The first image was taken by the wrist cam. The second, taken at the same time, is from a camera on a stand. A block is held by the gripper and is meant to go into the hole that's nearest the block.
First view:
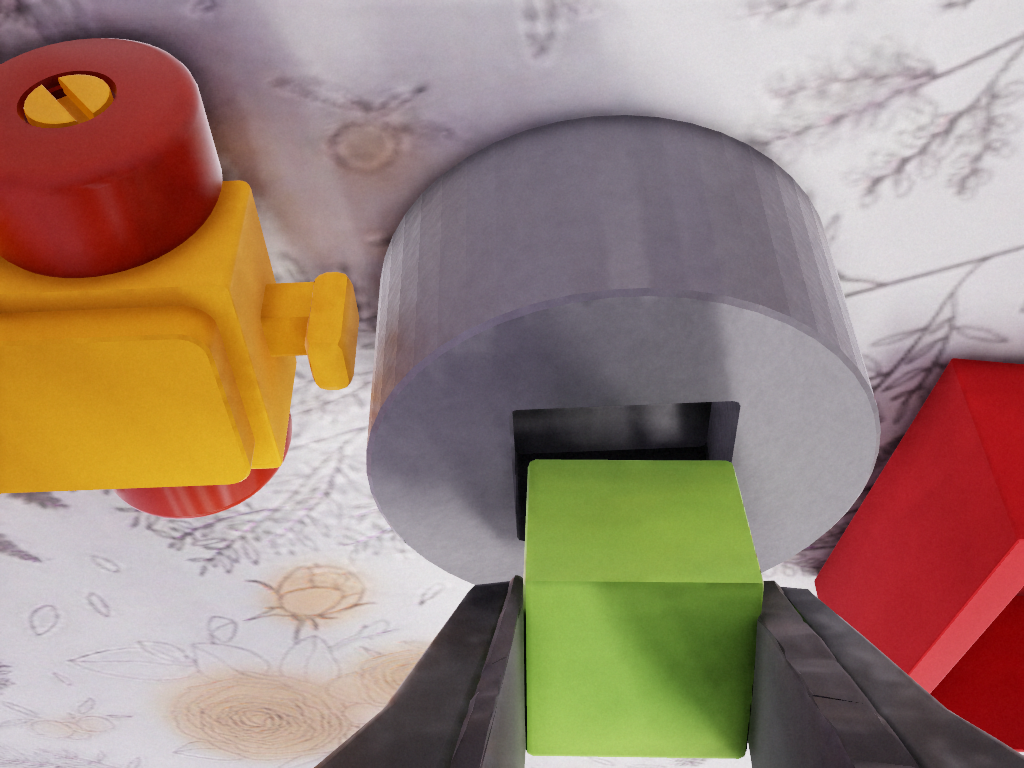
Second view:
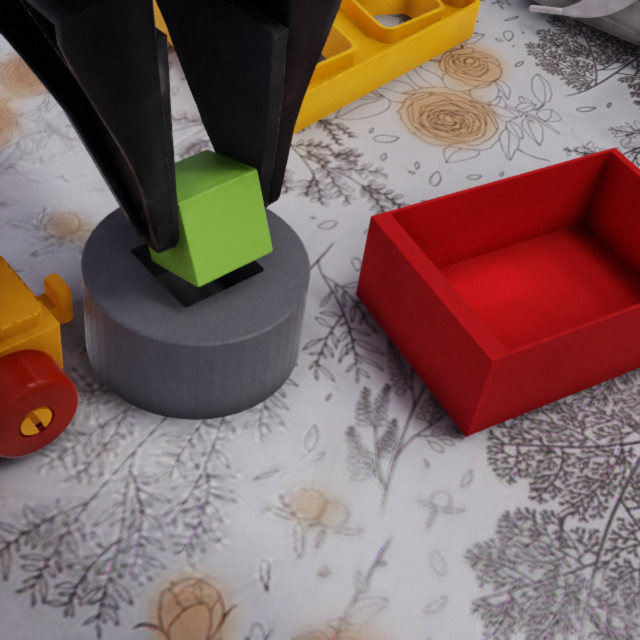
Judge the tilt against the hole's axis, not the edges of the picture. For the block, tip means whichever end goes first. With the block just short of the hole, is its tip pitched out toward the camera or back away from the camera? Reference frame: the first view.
Back away from the camera
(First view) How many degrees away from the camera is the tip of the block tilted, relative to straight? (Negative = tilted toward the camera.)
21°
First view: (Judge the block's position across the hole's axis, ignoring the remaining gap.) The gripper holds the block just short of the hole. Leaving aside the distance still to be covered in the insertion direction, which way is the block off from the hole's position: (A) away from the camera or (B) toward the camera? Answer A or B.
A
